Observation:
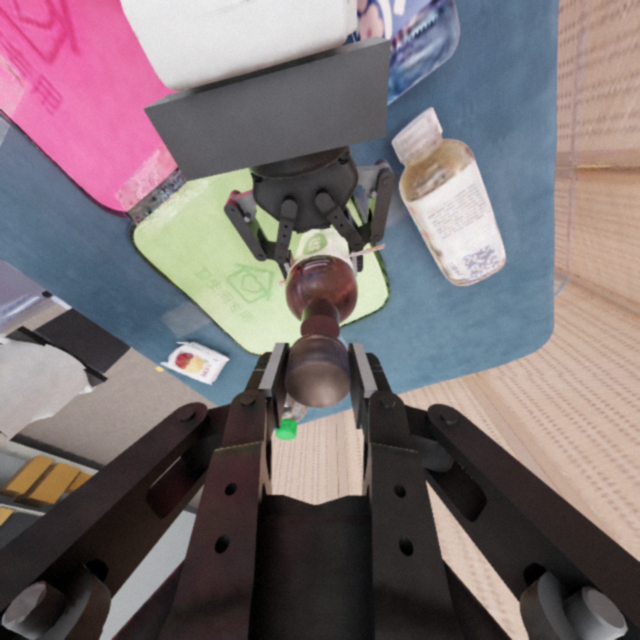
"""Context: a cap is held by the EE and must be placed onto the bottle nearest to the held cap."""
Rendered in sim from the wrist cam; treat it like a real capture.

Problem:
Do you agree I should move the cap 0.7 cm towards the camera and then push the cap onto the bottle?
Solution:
No. That move goes the wrong way. Tilt the cap's tail end 6.8° away from the camera, pivoting on its leading end. Shift the cap 0.7 cm away from the camera. Then guide it straight on.
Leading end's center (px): (318, 356)
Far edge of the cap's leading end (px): (317, 377)
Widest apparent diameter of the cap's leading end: 58 px
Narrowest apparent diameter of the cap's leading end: 46 px
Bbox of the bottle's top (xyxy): [300, 315, 339, 346]
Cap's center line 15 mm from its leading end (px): (318, 375)
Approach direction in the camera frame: [0.02, -0.59, 0.80]
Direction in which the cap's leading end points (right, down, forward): [0.01, -0.49, 0.87]
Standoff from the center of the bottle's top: 3.1 cm
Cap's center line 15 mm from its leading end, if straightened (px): (317, 377)
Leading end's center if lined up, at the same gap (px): (318, 364)
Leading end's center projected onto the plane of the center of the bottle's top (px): (319, 323)
